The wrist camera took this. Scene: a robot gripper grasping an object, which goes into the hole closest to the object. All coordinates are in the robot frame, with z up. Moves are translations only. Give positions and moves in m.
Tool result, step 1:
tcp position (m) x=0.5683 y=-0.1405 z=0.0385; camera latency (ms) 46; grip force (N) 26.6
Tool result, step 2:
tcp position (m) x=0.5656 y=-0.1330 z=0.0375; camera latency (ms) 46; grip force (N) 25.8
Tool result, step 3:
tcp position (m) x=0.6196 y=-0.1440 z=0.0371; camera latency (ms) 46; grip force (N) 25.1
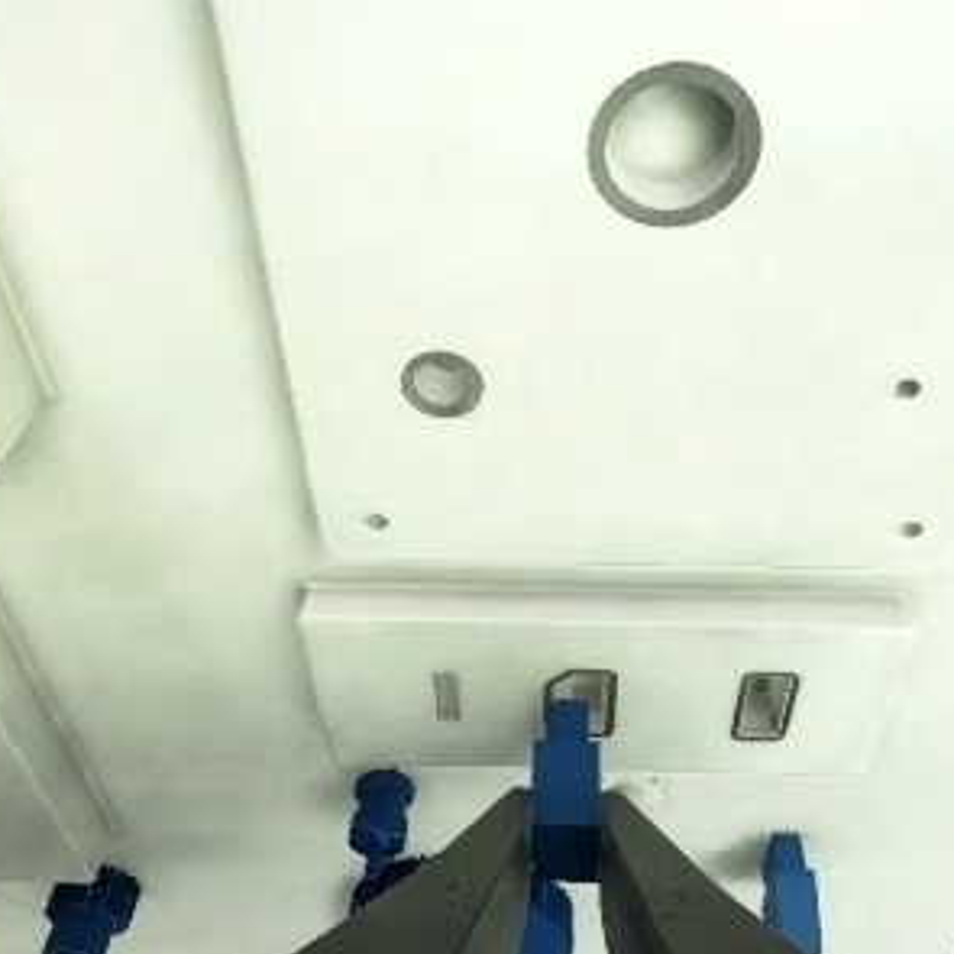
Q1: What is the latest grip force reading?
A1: 25.1 N
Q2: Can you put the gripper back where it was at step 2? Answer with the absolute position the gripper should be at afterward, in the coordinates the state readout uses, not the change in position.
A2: x=0.5656 y=-0.1330 z=0.0375
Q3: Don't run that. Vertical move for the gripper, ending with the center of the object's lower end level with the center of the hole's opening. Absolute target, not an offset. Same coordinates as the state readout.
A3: x=0.6196 y=-0.1440 z=0.0316
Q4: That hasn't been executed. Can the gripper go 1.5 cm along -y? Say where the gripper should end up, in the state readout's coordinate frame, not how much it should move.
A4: x=0.6196 y=-0.1590 z=0.0371
